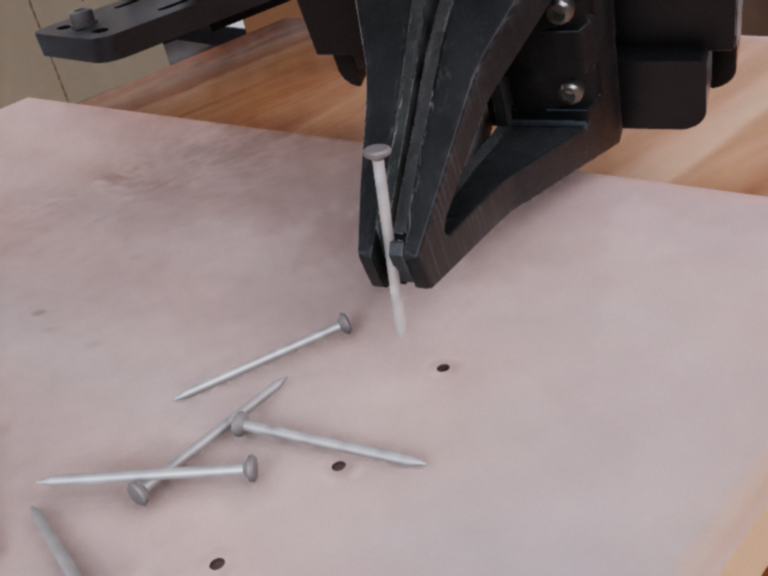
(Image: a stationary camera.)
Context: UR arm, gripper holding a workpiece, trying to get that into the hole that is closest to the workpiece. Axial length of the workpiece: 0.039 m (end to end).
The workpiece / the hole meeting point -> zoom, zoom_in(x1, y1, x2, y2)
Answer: zoom_in(270, 180, 520, 430)
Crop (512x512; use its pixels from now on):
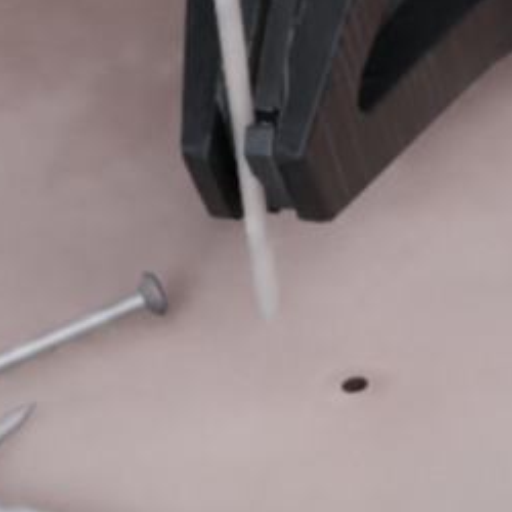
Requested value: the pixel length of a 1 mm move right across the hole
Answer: 10.9
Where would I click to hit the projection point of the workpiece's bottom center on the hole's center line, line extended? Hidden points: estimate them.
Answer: (341, 321)
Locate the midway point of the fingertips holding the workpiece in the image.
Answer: (258, 177)
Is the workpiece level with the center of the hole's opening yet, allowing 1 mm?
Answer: No
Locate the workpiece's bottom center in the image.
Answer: (271, 330)
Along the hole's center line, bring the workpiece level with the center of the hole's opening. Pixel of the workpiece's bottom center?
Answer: (286, 393)
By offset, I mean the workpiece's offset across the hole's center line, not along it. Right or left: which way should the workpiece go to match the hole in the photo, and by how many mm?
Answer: Right, 6 mm
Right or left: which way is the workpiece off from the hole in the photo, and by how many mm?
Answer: Left, 6 mm
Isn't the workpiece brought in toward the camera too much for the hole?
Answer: No
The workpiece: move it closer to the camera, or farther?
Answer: Closer
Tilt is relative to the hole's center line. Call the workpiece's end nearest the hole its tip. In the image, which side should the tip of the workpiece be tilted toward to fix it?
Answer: Right
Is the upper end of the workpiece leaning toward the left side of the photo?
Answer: No
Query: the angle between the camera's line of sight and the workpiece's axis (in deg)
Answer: 57
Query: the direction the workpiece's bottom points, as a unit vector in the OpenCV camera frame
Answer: [0.12, 0.86, 0.49]
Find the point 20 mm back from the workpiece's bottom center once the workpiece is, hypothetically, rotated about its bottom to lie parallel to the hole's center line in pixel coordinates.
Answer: (226, 138)
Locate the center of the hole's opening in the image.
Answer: (354, 385)
